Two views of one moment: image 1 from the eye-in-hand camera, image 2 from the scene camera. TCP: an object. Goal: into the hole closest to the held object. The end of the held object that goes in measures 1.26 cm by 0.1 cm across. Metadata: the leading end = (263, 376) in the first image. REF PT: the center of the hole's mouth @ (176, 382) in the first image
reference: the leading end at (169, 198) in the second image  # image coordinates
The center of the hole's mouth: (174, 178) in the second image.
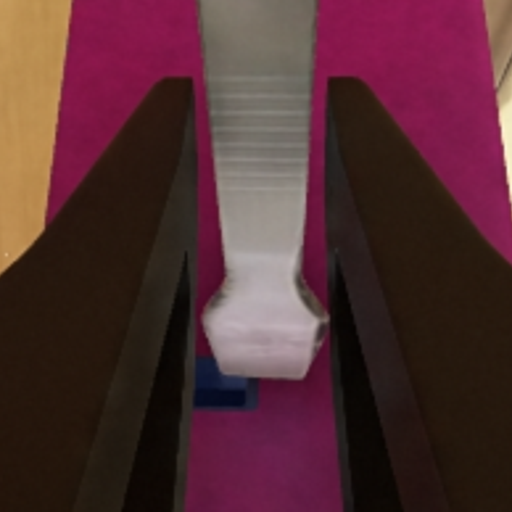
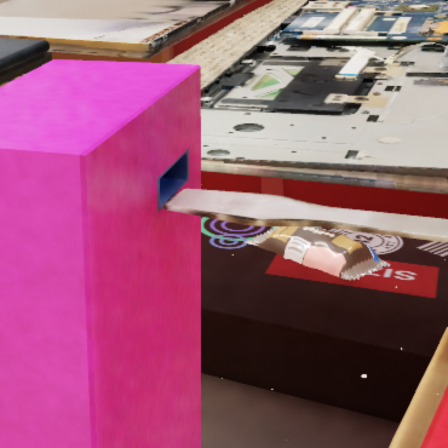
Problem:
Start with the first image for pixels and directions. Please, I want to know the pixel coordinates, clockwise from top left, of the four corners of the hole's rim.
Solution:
(107, 358), (246, 359), (246, 406), (103, 405)
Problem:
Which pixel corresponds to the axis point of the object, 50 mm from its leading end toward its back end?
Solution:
(258, 165)
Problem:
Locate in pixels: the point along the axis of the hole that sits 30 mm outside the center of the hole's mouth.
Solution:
(158, 276)
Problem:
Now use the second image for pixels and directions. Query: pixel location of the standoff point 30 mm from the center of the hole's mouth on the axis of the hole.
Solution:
(341, 194)
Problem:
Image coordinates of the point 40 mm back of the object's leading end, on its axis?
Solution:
(412, 226)
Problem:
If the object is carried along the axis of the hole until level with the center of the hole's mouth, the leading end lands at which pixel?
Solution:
(156, 197)
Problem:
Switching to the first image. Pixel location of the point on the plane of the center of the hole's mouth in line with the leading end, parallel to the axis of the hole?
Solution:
(264, 383)
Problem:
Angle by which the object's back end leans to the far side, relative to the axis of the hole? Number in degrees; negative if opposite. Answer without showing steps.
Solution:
1
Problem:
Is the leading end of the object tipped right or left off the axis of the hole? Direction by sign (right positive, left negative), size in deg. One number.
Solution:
0
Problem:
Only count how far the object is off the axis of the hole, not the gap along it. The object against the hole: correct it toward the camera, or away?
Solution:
away
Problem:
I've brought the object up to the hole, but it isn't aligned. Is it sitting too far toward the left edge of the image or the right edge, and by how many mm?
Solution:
The right edge, 10.6 mm
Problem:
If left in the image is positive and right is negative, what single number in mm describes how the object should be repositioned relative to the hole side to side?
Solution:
+10.6 mm
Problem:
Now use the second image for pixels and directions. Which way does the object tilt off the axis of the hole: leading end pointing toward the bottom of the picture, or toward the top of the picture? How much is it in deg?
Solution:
Up, 1°
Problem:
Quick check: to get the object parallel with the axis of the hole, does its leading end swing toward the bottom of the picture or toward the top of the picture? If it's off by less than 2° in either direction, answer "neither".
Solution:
neither
